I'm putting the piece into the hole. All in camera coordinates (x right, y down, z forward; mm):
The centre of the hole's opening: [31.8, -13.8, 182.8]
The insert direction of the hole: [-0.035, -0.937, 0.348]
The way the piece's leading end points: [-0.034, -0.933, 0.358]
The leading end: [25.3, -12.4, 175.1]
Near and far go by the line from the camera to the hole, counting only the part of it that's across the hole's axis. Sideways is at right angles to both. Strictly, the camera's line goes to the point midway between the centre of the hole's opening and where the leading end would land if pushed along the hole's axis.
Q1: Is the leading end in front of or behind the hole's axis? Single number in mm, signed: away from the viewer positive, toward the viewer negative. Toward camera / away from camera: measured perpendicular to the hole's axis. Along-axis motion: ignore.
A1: -7.9
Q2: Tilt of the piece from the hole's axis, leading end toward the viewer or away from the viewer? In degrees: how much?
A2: Away, 1°
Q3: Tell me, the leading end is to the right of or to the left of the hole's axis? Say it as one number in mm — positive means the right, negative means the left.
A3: -5.2
